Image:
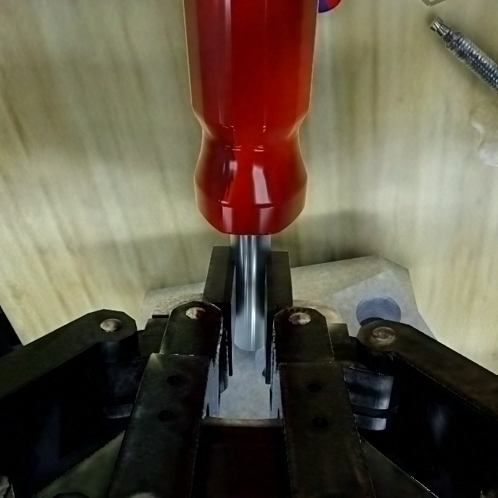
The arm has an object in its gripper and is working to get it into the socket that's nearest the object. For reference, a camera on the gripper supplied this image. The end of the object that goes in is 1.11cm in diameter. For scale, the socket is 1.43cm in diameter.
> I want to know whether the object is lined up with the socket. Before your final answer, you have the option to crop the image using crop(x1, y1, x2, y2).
crop(170, 250, 370, 450)
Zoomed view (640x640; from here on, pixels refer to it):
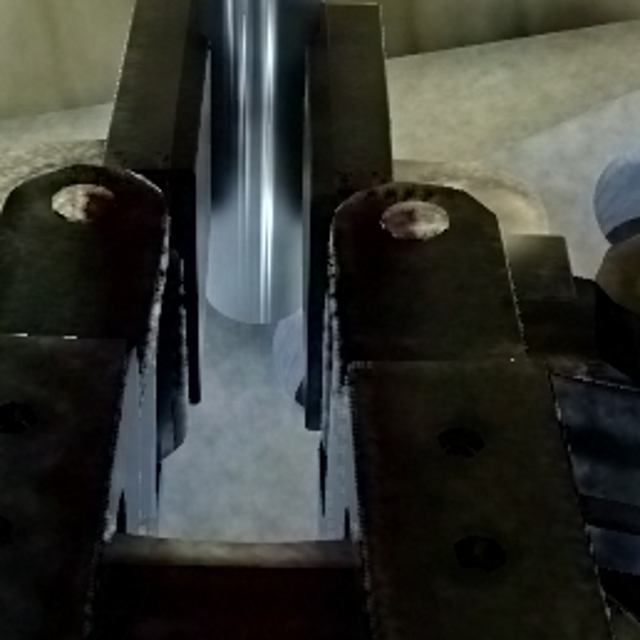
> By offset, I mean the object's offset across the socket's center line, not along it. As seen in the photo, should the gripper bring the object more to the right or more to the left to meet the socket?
It should bring it more to the right.
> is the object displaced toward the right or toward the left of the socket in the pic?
toward the left
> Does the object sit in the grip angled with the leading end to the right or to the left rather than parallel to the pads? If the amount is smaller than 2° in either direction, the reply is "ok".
ok
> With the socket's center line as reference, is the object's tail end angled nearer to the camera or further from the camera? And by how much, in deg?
further, 17.3°
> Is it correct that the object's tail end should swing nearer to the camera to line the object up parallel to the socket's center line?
yes
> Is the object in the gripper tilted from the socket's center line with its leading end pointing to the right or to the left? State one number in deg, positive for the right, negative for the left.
-11.8
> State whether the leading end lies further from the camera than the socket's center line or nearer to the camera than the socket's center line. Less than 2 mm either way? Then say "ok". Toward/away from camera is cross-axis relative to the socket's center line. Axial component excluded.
further
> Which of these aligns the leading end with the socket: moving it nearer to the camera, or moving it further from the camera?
nearer
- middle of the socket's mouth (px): (343, 348)
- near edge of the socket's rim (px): (364, 415)
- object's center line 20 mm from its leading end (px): (257, 138)
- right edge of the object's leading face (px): (311, 277)
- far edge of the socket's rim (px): (324, 284)
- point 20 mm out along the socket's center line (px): (323, 266)
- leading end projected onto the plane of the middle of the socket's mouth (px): (261, 295)
